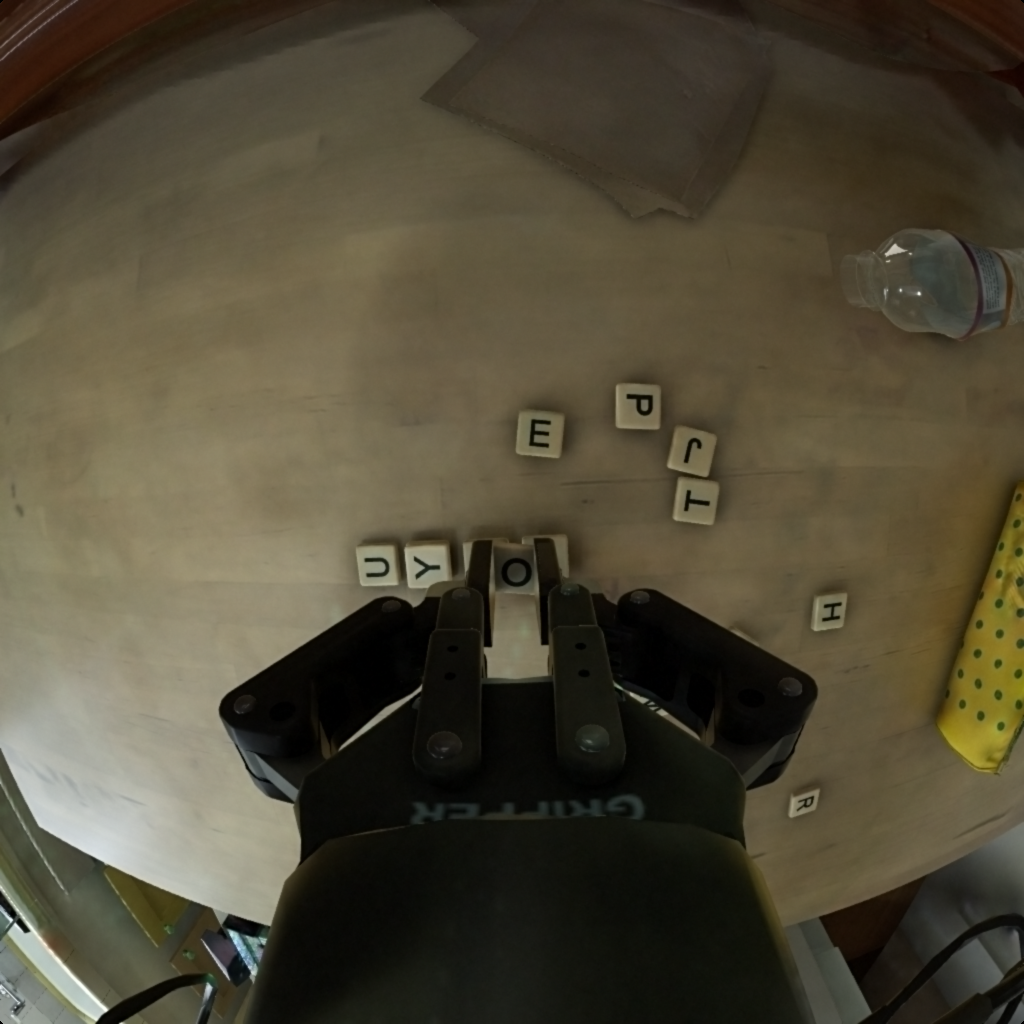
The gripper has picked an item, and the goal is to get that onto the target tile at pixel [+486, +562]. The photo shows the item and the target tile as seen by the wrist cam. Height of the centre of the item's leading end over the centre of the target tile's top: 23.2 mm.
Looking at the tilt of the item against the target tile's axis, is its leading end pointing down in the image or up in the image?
Up
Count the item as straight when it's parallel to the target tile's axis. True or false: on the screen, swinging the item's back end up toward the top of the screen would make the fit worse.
False
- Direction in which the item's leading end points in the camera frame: [0.03, -0.37, 0.93]
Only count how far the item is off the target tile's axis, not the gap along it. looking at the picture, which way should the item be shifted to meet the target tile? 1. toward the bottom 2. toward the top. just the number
1
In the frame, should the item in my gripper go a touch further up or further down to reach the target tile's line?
down
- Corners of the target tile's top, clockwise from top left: (461, 541), (507, 539), (510, 583), (465, 585)
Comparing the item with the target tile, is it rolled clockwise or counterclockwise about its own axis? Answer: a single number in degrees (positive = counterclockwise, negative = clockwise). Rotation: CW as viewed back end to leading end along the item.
-8
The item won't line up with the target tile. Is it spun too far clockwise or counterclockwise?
It's spun 8° too far clockwise.
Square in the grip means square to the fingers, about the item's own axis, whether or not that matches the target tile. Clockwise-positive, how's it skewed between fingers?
+6°
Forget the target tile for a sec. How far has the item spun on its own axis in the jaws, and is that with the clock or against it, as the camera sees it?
6 degrees with the clock
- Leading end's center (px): (516, 566)
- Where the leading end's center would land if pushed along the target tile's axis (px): (518, 552)
